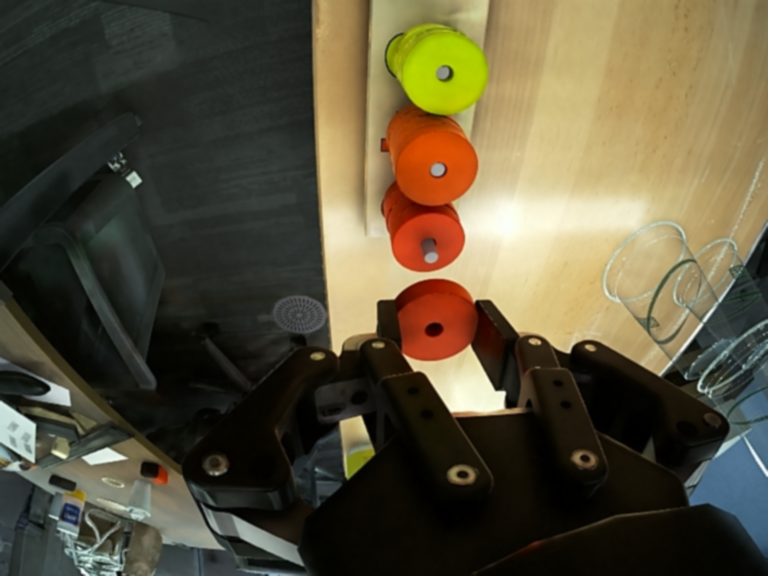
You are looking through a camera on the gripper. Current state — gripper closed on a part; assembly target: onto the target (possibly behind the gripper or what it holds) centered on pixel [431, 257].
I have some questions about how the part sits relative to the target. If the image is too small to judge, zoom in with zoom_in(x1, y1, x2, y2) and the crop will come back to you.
zoom_in(370, 230, 530, 390)
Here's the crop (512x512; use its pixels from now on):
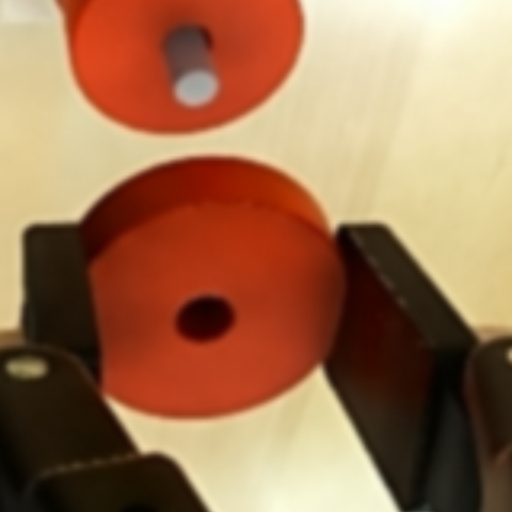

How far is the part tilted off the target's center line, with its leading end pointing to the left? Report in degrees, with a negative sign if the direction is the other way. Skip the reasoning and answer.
0

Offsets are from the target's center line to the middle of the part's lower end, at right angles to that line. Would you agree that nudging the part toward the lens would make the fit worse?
No

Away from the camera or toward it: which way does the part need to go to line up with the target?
toward

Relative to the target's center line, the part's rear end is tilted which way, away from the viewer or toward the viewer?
Toward
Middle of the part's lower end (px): (198, 269)
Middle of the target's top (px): (196, 89)
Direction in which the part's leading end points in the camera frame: [-0.05, -0.56, 0.83]
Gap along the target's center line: 29.8 mm
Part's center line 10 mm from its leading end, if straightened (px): (212, 326)
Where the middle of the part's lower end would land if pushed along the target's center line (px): (161, 124)
